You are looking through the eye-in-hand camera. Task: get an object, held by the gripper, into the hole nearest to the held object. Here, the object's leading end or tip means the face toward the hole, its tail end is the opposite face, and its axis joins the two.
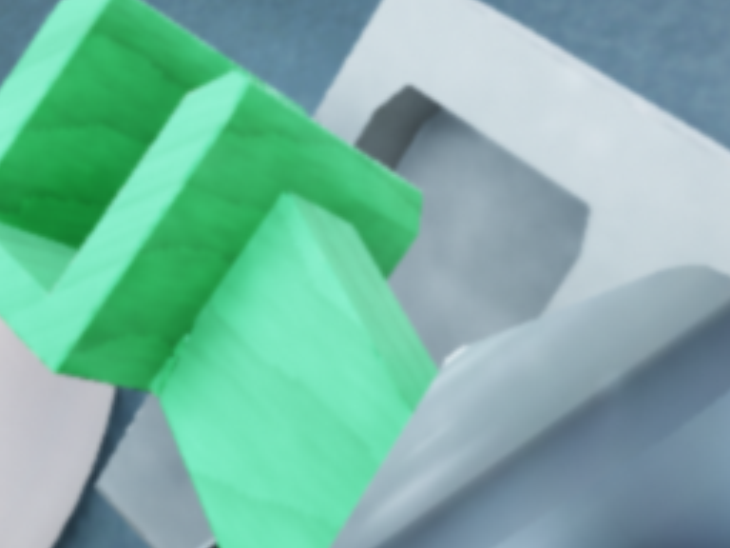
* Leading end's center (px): (290, 256)
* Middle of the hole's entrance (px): (413, 272)
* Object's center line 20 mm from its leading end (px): (194, 213)
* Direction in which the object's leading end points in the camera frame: [0.48, 0.31, 0.82]
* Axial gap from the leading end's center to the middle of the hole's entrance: 4.7 mm
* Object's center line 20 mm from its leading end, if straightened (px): (185, 249)
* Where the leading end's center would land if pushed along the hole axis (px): (312, 257)

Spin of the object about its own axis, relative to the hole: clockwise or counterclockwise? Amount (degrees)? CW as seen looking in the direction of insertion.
1° counterclockwise

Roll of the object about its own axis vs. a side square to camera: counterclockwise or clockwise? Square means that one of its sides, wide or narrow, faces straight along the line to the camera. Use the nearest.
Clockwise

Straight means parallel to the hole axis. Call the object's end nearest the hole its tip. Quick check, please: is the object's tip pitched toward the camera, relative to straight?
No

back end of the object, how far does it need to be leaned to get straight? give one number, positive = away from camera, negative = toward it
+2°

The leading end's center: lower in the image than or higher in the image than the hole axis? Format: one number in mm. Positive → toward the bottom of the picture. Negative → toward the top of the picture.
-1.1

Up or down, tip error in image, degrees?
Down 10°

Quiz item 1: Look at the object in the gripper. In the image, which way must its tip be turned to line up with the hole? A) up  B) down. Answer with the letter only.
A

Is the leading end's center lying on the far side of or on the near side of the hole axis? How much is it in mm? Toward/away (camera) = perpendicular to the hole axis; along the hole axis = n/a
12.9 mm to the far side

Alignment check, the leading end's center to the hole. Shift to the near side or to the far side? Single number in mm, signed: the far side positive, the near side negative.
-12.9
